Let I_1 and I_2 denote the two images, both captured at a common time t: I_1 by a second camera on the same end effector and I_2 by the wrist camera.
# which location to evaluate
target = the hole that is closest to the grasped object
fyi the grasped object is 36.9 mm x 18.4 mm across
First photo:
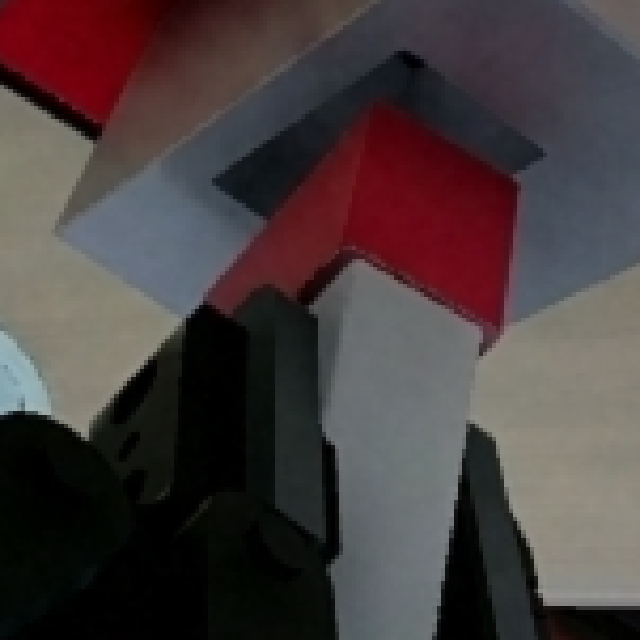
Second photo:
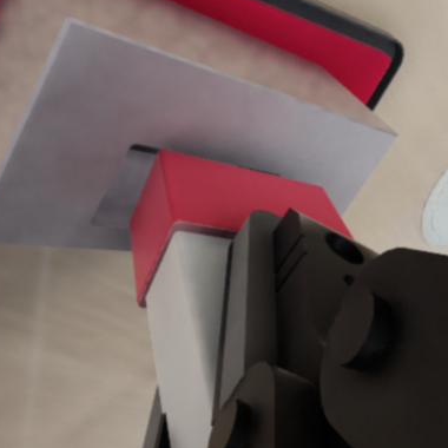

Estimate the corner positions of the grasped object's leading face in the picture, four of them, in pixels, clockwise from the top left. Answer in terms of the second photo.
(159, 147), (324, 186), (289, 251), (127, 225)

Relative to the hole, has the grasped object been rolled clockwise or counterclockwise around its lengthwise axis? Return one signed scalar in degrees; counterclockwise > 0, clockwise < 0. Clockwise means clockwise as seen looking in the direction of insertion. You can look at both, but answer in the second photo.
7

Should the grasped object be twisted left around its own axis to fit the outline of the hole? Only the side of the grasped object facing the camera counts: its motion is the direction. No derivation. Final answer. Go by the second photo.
No

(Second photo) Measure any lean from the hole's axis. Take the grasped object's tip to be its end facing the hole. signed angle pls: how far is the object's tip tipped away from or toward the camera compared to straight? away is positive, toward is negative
+11°

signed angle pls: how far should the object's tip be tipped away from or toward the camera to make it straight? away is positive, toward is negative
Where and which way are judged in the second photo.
-11°

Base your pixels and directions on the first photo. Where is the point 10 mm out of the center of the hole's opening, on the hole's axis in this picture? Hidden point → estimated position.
(343, 241)

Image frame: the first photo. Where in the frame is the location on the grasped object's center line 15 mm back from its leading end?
(335, 341)

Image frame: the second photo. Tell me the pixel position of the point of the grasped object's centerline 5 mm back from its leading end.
(236, 219)

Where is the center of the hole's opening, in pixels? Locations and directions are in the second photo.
(194, 198)

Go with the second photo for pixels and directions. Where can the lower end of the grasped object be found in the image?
(231, 204)

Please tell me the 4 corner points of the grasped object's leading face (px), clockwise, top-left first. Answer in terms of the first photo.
(377, 96), (523, 184), (337, 372), (201, 297)

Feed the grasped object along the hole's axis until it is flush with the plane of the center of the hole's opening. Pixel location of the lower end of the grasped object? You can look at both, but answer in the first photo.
(371, 200)

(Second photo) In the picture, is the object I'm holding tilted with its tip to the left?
No

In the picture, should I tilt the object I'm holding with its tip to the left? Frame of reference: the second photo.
Yes

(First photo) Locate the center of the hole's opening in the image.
(370, 168)

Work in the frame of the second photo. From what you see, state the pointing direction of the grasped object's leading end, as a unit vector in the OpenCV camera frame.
[-0.32, -0.50, 0.81]

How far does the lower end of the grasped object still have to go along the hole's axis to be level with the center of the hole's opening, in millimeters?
5.9 mm

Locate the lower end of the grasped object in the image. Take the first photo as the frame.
(356, 242)

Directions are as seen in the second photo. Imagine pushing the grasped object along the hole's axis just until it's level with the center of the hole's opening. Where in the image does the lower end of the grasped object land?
(219, 187)

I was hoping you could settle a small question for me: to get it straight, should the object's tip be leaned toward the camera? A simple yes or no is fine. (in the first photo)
Yes
